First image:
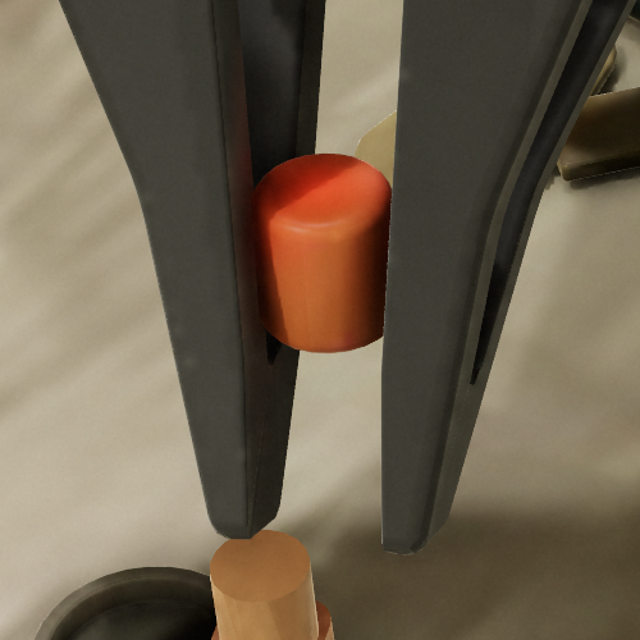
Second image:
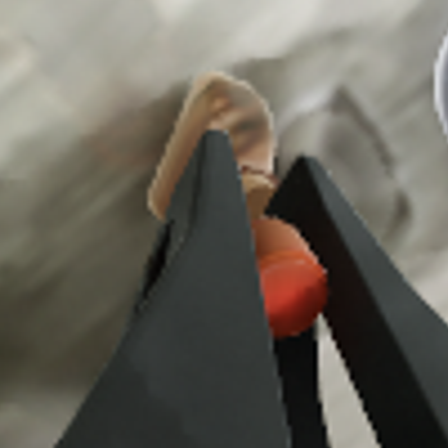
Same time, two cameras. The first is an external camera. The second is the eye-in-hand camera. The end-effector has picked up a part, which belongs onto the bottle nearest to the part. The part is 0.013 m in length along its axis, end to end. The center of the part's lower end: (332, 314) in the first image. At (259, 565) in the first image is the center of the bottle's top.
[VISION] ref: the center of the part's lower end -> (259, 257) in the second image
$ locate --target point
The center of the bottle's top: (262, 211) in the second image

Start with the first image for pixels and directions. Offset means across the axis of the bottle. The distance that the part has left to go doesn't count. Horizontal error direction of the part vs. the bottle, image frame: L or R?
R
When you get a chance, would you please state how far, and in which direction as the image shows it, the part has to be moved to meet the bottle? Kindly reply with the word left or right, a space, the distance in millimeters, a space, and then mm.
left 9.2 mm
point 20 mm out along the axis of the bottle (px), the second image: (297, 246)
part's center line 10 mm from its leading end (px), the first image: (323, 221)
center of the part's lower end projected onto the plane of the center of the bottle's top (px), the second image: (210, 199)
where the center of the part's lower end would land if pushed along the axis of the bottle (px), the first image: (361, 571)
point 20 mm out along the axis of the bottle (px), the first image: (237, 409)
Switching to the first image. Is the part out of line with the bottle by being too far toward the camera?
Yes
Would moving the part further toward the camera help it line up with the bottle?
No
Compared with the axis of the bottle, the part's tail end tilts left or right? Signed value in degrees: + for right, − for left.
1
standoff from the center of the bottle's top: 3.20 cm
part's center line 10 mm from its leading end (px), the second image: (277, 287)
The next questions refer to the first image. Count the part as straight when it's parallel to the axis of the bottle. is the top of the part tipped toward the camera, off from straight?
no
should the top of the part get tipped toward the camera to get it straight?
yes
